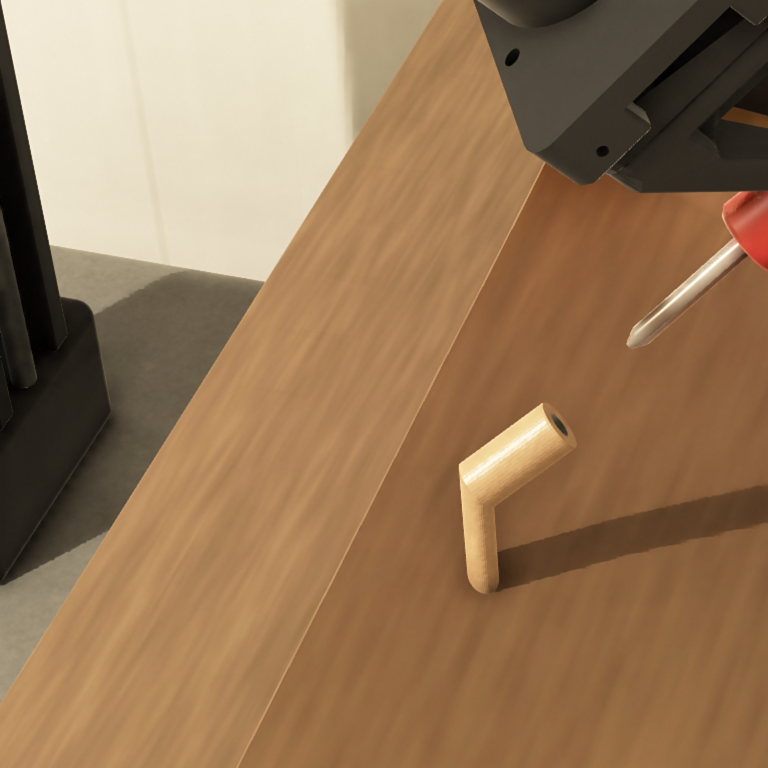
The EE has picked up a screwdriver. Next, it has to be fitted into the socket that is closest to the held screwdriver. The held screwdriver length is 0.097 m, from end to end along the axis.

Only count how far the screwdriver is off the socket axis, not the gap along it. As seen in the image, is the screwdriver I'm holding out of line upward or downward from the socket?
upward
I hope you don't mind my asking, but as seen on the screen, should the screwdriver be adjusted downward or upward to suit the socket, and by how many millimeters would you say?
Downward, 5 mm
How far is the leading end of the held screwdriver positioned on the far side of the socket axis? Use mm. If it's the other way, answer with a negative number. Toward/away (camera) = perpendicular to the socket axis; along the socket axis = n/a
-2
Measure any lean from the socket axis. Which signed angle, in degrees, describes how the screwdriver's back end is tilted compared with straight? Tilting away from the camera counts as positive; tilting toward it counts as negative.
-2.1°
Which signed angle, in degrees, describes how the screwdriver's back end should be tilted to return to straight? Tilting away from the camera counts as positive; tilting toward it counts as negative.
+2.1°
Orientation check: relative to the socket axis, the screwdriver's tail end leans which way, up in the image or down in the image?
up
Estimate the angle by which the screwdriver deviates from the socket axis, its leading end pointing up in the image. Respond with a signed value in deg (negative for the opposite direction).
-3.4
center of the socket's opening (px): (559, 424)
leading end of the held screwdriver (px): (628, 346)
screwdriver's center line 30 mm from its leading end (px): (732, 259)
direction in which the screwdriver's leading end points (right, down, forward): [-0.72, 0.62, 0.33]
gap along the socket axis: 24 mm
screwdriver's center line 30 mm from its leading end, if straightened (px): (737, 265)
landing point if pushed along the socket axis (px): (543, 408)
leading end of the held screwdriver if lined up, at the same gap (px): (644, 363)
